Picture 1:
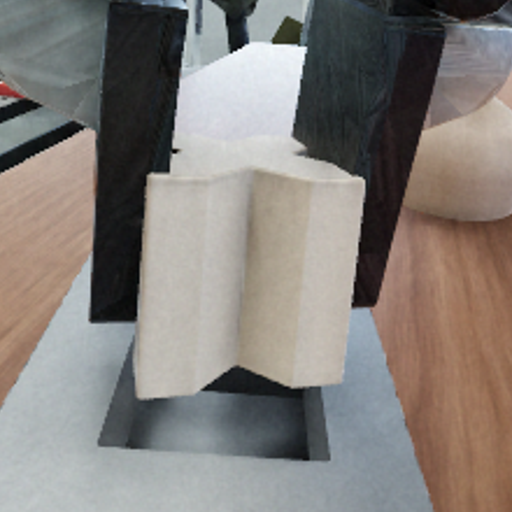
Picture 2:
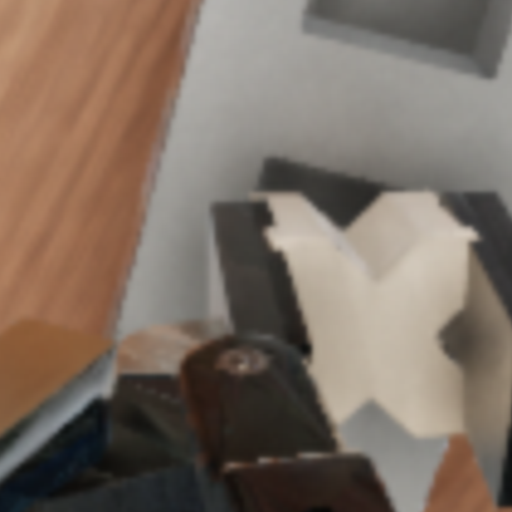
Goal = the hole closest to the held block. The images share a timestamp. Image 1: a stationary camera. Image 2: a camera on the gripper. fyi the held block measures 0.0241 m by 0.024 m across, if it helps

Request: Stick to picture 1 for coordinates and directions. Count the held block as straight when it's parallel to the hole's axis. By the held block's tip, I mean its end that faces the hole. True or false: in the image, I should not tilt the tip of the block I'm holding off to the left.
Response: True

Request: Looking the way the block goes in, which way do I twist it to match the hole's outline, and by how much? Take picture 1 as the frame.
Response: Clockwise, 15°

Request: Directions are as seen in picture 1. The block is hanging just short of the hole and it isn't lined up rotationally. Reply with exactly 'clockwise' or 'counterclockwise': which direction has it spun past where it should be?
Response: counterclockwise

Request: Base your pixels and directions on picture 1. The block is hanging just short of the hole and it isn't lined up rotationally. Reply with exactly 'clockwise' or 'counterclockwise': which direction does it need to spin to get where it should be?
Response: clockwise

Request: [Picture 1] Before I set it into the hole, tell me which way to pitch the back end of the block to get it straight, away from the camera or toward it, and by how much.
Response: Toward the camera by 7°

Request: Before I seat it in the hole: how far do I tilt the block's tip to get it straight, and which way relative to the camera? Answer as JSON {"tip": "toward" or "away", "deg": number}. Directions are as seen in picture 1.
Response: {"tip": "away", "deg": 7}
